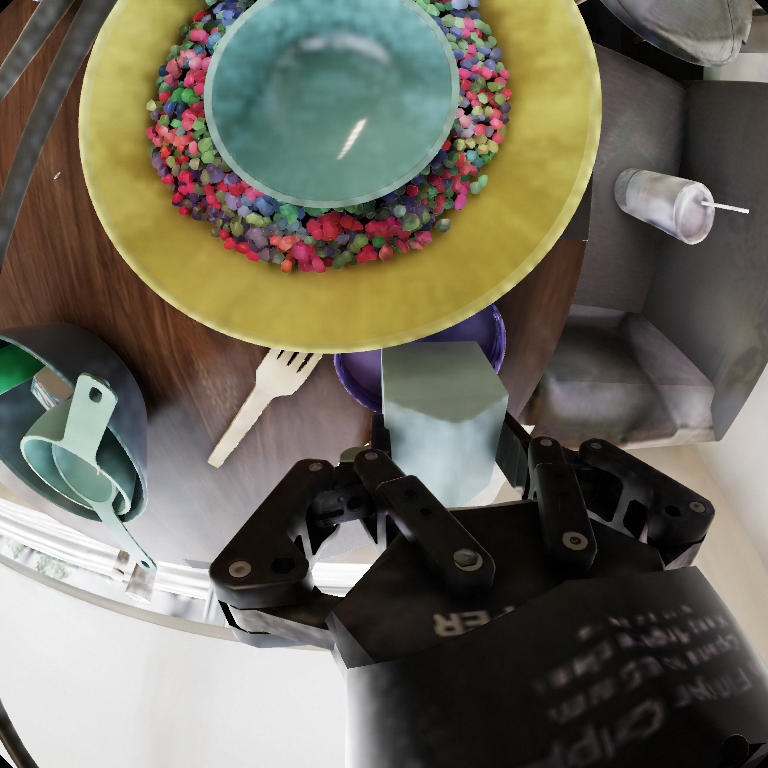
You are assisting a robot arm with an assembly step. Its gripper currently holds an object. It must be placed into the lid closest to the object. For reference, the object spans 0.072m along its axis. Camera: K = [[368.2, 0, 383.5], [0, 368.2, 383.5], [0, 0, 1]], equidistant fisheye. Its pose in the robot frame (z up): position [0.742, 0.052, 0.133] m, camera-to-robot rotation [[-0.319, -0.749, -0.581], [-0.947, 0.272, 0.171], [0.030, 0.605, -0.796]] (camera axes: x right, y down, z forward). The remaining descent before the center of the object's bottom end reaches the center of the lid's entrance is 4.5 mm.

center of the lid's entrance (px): x=421, y=355
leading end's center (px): x=427, y=384
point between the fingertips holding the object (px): x=437, y=427
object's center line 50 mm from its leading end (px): x=443, y=440
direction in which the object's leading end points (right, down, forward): [-0.04, -0.49, 0.87]
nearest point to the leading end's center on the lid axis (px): x=422, y=359
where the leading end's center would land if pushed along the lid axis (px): x=426, y=379
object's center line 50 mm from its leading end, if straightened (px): x=440, y=451
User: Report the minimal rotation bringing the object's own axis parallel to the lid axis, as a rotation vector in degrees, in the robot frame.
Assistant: [-3, -7, 0]
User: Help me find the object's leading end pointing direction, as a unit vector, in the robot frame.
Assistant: [-0.12, 0.05, -0.99]
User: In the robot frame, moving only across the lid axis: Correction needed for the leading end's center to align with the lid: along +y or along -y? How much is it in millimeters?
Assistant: -y, 1.5 mm
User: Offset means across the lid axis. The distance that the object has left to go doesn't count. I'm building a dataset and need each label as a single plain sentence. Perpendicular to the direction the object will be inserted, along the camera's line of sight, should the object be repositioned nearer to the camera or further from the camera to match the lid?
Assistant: It should be repositioned nearer to the camera.
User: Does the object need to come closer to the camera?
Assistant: Yes.
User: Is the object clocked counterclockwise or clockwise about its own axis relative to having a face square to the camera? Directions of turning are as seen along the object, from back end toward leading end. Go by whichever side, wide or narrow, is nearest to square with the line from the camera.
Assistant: clockwise
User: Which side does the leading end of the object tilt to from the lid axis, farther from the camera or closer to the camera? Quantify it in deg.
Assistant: farther, 7°
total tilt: 8°
